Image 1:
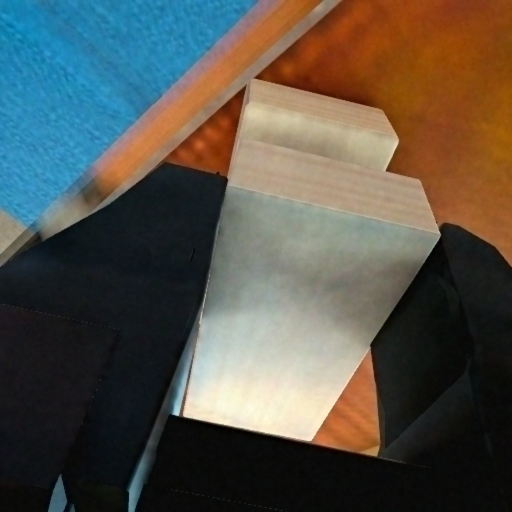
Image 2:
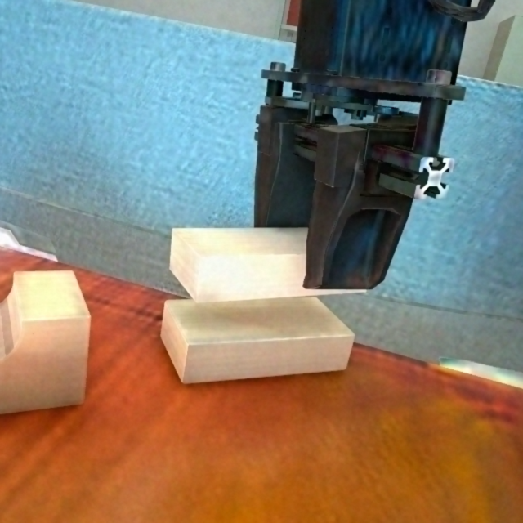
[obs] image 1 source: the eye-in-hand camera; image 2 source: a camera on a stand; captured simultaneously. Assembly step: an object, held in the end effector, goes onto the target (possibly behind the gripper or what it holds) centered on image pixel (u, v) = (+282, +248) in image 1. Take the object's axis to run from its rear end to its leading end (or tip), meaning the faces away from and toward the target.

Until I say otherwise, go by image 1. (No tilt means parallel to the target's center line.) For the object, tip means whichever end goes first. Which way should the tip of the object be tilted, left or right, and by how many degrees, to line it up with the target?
Left, 4 degrees
